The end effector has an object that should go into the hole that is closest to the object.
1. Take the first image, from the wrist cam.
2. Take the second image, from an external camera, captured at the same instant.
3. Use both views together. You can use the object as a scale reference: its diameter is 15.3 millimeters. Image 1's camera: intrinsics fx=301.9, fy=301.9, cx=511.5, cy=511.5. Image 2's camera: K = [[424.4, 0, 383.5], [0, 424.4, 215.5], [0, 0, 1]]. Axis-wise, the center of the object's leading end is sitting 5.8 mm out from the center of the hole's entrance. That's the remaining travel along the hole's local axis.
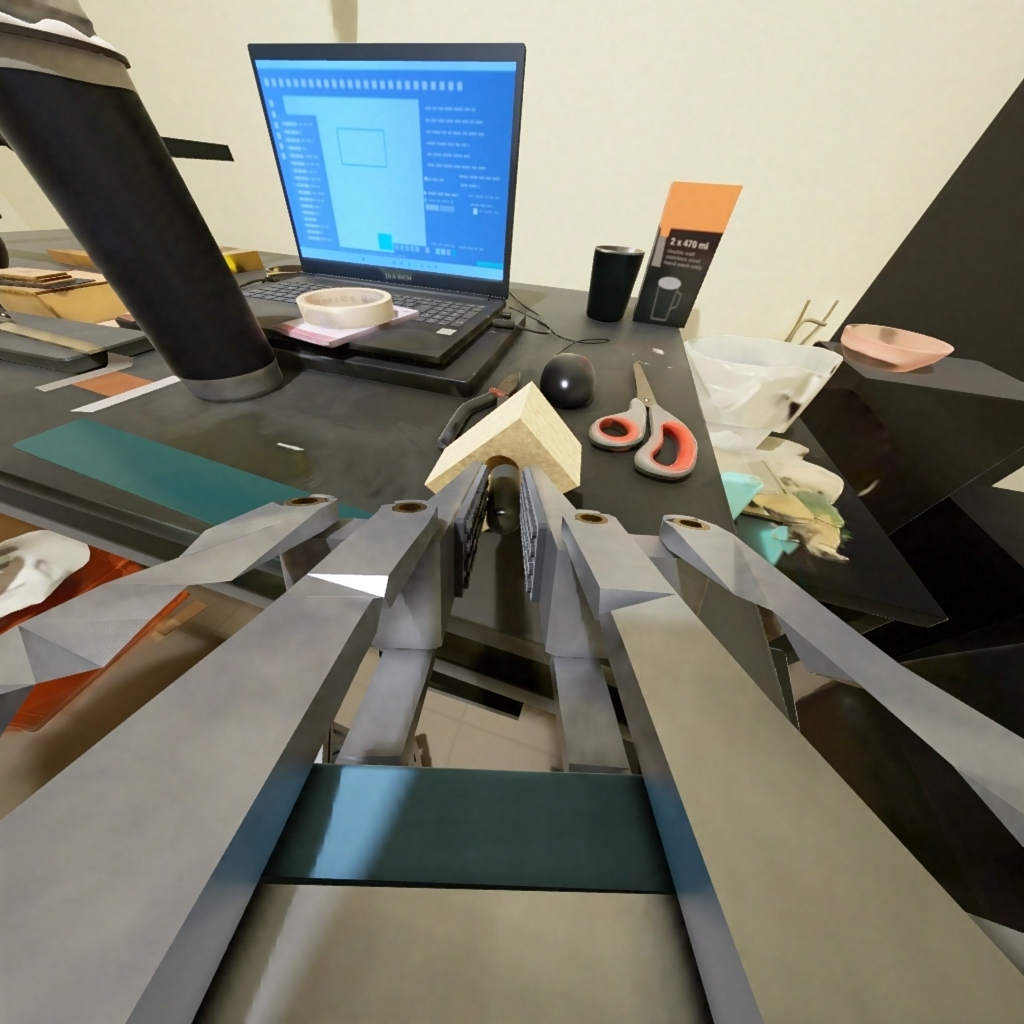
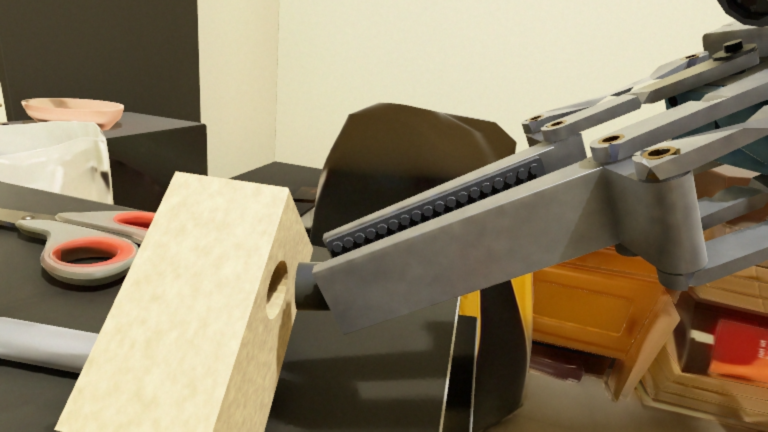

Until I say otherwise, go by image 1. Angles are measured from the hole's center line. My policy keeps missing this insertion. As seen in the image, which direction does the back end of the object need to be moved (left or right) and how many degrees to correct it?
Left, 8 degrees
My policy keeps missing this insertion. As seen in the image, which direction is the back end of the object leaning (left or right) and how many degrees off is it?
Right, 8 degrees
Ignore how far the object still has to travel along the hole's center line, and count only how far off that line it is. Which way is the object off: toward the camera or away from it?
Toward the camera, 1.1 mm.
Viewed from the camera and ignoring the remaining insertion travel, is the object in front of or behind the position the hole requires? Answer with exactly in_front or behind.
in_front
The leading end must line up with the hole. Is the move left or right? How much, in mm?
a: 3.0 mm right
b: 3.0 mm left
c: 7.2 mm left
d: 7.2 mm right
b
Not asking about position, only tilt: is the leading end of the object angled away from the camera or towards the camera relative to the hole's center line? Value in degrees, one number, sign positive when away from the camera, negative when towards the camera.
7
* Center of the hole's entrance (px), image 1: (501, 470)
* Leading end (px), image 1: (505, 477)
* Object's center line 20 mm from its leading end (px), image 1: (503, 504)
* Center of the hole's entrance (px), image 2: (277, 289)
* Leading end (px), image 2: (299, 286)
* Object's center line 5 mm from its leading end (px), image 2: (315, 286)
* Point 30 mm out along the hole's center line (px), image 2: (373, 305)
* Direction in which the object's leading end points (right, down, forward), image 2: [-1.00, -0.02, -0.03]
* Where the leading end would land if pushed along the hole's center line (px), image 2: (281, 283)
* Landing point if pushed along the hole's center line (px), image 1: (508, 470)
